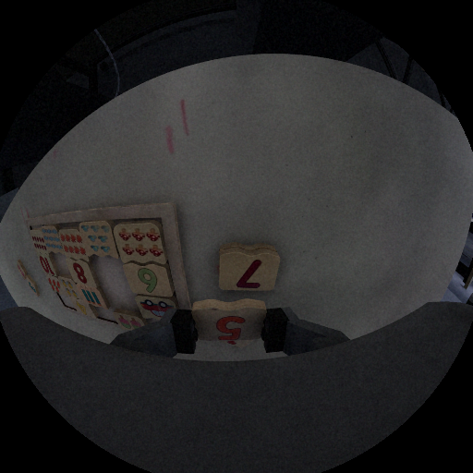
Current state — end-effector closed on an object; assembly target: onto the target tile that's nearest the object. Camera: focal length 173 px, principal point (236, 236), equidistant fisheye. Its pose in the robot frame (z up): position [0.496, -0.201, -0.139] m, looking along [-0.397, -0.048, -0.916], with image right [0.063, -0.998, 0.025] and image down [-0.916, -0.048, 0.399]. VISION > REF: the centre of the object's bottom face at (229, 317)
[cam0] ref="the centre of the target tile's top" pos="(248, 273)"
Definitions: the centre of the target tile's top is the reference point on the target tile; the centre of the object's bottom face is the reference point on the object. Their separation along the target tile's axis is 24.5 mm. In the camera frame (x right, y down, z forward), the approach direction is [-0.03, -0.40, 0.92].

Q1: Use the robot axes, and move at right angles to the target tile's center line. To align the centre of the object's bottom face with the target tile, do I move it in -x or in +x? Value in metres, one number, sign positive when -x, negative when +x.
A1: -0.0124
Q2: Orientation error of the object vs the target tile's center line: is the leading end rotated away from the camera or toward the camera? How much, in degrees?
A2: 1° away
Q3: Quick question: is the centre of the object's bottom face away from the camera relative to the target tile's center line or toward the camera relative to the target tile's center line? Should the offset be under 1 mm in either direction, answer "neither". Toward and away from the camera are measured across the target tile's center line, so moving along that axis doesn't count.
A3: Away
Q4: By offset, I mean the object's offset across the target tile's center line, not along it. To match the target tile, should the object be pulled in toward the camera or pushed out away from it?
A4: Pulled in
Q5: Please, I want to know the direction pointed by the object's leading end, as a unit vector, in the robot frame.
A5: [-0.02, 0.02, -1.00]
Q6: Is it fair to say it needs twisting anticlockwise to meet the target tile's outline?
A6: No
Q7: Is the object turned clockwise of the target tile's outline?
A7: No.
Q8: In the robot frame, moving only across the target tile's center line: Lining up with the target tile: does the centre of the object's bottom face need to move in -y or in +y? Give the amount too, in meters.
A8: 0.0111 m -y
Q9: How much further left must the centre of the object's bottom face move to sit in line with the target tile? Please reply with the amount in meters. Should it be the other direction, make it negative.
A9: -0.0125
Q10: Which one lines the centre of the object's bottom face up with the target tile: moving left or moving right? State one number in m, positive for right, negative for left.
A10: 0.0125
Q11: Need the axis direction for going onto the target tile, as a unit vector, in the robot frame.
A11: [0.00, 0.00, -1.00]
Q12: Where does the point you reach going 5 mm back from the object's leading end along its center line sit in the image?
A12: (229, 324)
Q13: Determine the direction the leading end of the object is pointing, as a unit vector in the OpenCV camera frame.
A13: [-0.05, -0.38, 0.92]
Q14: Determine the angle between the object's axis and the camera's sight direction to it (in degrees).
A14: 49
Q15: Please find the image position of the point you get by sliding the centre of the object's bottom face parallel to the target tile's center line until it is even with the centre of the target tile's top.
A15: (229, 288)
